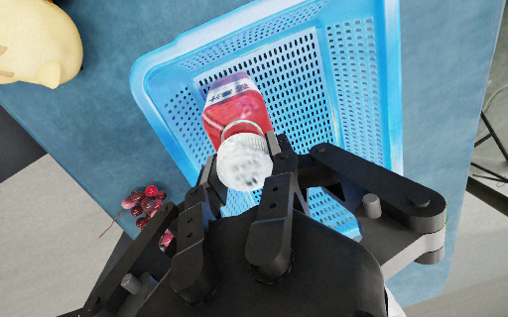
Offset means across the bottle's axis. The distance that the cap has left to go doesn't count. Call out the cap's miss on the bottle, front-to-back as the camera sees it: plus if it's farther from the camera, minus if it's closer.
+2.1 mm
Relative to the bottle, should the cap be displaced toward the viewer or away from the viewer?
Toward the viewer
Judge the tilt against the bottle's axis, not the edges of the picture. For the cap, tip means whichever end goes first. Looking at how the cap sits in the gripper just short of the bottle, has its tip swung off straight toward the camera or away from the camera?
Its tip has swung 9° toward the camera.
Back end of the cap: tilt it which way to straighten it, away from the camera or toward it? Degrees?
Toward the camera, 9°
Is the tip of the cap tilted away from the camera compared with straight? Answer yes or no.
no
